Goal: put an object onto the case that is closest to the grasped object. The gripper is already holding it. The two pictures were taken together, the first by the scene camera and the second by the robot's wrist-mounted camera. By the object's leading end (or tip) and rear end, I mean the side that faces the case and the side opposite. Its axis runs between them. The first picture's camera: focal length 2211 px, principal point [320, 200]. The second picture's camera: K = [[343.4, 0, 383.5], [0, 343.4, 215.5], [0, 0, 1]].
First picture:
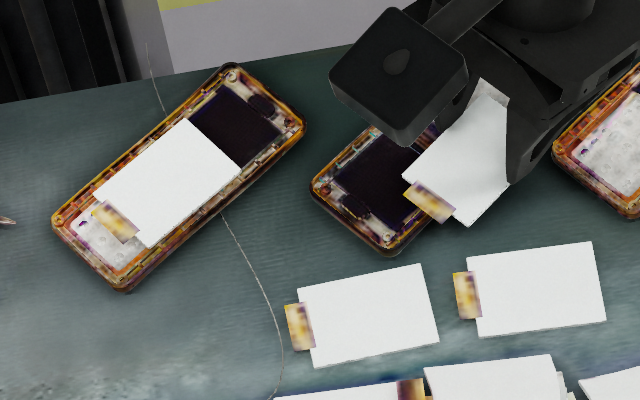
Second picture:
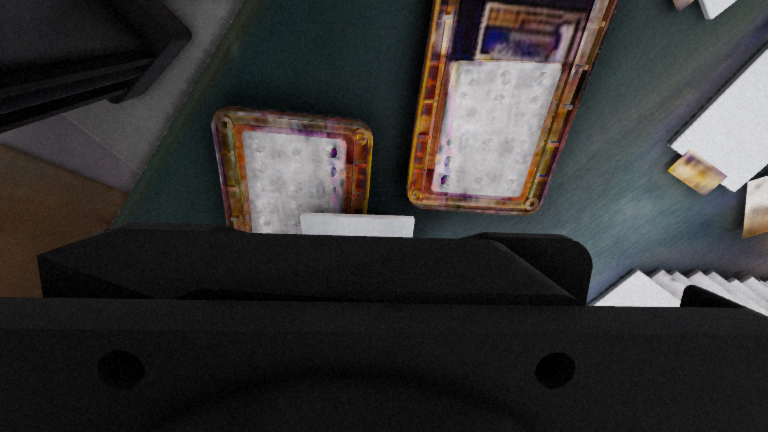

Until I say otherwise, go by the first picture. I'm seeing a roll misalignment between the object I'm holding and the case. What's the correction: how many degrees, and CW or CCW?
1.7° CW

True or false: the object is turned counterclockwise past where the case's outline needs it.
True

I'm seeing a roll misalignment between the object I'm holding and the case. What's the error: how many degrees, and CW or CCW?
1.7° CCW

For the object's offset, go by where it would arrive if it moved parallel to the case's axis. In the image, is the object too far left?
No

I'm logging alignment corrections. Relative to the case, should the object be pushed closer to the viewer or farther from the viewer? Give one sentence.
It should be pushed farther from the viewer.

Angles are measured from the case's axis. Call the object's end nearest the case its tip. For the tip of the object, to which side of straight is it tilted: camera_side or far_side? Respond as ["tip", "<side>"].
["tip", "far_side"]

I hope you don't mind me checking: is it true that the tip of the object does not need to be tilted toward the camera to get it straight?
No
